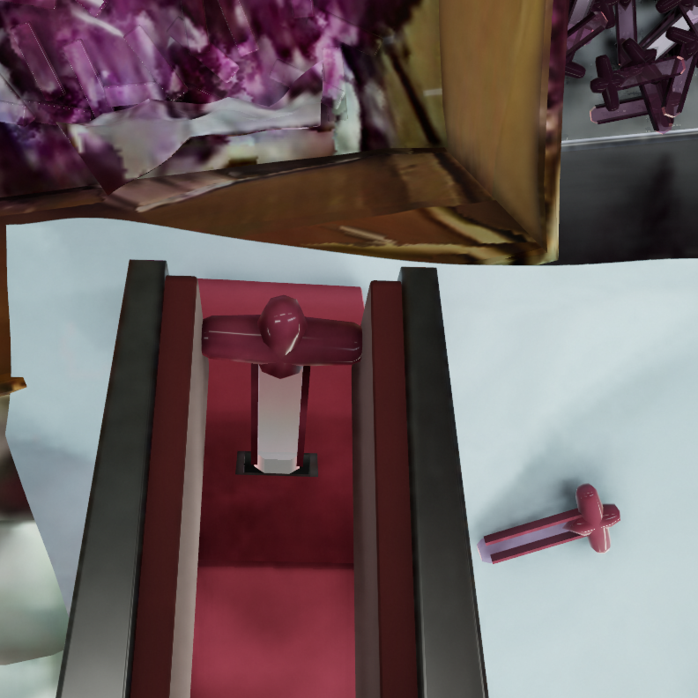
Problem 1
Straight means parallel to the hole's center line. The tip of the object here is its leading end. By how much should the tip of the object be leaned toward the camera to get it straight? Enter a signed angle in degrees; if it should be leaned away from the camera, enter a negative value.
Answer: 25°
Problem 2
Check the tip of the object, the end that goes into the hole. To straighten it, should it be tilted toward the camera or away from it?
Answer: Toward the camera
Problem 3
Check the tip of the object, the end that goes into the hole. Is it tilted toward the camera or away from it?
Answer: Away from it
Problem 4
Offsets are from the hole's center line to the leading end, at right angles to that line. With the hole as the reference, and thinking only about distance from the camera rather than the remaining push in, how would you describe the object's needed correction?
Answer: Further from the camera
